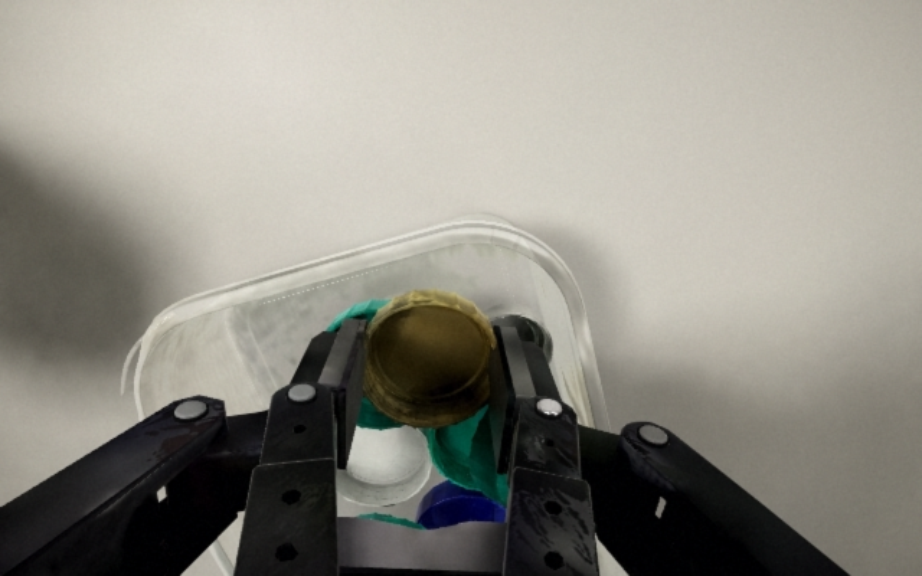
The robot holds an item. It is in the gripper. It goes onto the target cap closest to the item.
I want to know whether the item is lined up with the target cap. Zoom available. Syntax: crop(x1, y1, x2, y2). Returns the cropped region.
crop(220, 180, 600, 560)
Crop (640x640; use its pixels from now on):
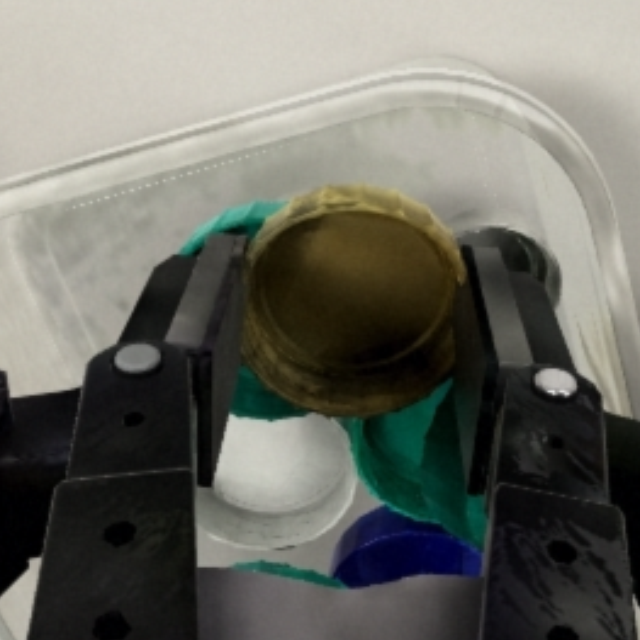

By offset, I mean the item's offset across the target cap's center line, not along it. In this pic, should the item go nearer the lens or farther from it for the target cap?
Farther

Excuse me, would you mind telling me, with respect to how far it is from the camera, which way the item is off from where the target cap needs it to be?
Too near the camera

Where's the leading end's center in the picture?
[354, 284]

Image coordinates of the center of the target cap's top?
[267, 323]

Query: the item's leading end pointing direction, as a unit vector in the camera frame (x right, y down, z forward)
[-0.04, -0.36, 0.93]

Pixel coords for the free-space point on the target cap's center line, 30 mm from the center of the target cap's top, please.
[241, 419]

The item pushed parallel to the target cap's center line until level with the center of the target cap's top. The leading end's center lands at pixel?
[354, 280]

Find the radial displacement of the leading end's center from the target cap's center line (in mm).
17.9 mm
